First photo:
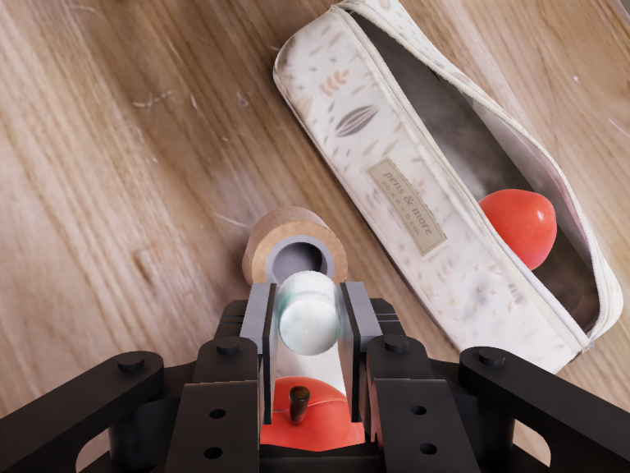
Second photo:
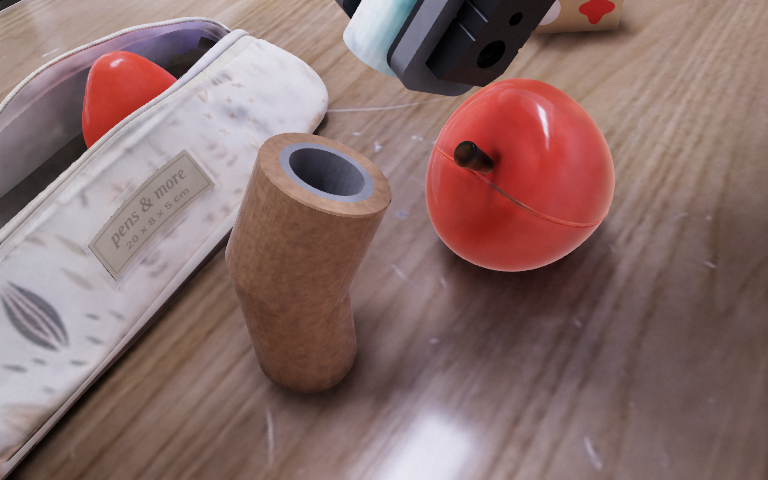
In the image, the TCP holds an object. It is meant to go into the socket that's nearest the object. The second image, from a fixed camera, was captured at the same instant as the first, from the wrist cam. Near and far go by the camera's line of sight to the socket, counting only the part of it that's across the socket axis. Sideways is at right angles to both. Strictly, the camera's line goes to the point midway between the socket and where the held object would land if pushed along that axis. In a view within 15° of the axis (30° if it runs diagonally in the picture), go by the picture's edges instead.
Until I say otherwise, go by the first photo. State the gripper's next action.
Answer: Swing the object's back end 7° right, pivoting on its leading end. Move the object 1.5 mm right. Then slide it straight in.
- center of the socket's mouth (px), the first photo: (299, 269)
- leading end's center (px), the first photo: (308, 300)
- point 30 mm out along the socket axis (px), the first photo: (311, 296)
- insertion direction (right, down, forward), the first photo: [-0.15, -0.21, 0.97]
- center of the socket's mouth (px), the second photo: (327, 171)
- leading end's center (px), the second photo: (381, 53)
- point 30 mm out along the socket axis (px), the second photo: (372, 61)
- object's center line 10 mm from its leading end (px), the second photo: (402, 13)
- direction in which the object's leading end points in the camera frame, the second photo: [-0.45, 0.68, 0.58]
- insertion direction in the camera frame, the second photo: [-0.37, 0.76, 0.54]
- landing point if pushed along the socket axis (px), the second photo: (331, 174)
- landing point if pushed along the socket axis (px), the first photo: (295, 270)
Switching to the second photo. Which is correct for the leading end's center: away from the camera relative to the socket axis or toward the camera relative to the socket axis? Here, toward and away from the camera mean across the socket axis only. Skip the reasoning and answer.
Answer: toward
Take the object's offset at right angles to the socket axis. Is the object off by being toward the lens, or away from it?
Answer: Toward the lens, 0.9 mm.
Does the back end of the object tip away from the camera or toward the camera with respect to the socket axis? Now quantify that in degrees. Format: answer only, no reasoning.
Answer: toward, 4°
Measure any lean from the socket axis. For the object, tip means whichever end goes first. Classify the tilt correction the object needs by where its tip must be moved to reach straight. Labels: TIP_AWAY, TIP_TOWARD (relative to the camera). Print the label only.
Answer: TIP_TOWARD
